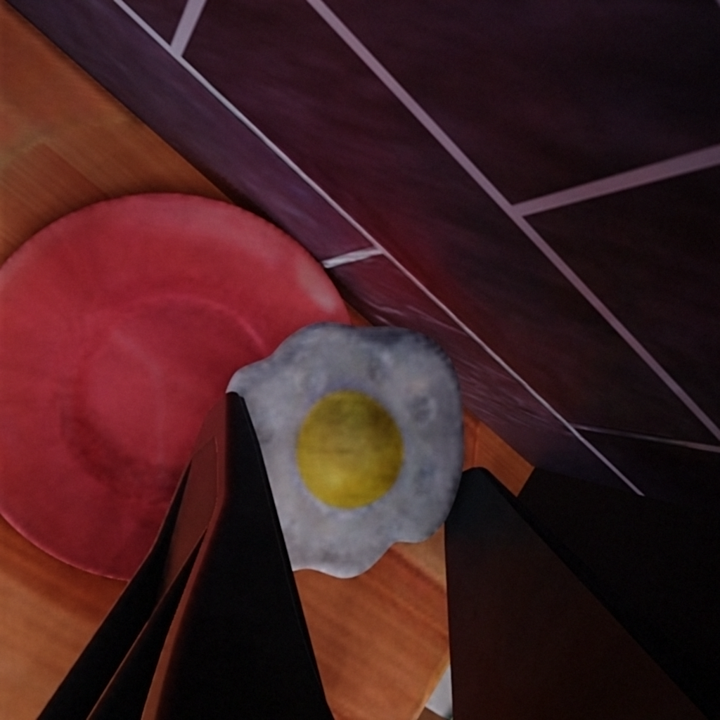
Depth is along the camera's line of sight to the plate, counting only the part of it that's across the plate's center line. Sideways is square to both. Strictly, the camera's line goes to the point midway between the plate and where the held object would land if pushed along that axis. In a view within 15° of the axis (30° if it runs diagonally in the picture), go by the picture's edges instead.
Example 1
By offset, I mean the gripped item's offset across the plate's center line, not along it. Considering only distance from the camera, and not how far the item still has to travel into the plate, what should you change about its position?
Move it closer to the camera
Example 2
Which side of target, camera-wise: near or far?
Far.
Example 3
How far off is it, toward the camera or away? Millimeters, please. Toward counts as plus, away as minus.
-26.4 mm
